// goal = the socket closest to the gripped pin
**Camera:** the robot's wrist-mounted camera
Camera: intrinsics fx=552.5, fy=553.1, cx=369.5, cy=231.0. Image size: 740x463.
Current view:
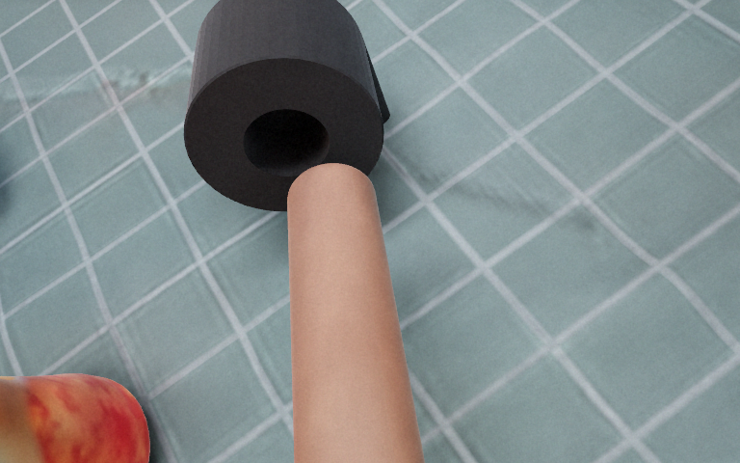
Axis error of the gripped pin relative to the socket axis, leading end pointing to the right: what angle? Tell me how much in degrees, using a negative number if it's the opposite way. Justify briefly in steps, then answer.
Leading end at (331, 191)
50 mm back along its center line: (345, 331)
If it were straight, that would be at (348, 335)
The difference has a component of 2.3 px to the left
At about 4.12 px/mm, that's 2.3 / 4.12 = 0.6 mm
Its tail end leans asin(0.6 / 50) = 1° that way, so its leading end points to the right
=> +1
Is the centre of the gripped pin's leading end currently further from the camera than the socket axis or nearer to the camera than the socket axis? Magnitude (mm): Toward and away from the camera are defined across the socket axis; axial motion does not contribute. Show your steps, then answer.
Leading end at (331, 191), socket at (286, 144)
Gap along the axis ≈ 24.5 mm
Pushed straight in, it lands at (324, 140)
Its miss has a component of 2.0 px nearer to the camera
Scale that way ≈ 2.37 px/mm
Offset = 2.0 / 2.37 = 0.8 mm
=> nearer, 0.8 mm
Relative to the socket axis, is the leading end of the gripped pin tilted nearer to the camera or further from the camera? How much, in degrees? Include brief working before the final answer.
If it were straight, the gripped pin would be seen about 45° from end-on
It's seen about 43° from end-on
Its tail end leans 45 - 43 = 2° nearer to the camera, so its leading end points further from the camera
=> further, 2°
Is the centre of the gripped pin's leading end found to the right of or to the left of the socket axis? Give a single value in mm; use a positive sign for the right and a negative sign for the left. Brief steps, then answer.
Leading end at (331, 191), socket at (286, 144)
Gap along the axis ≈ 24.5 mm
Pushed straight in, it lands at (324, 140)
Its miss has a component of 38.2 px to the right
Scale that way ≈ 3.03 px/mm
Offset = 38.2 / 3.03 = 12.6 mm
=> +12.6
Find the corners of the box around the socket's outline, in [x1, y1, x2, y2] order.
[243, 109, 329, 176]
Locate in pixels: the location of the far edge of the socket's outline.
(290, 176)
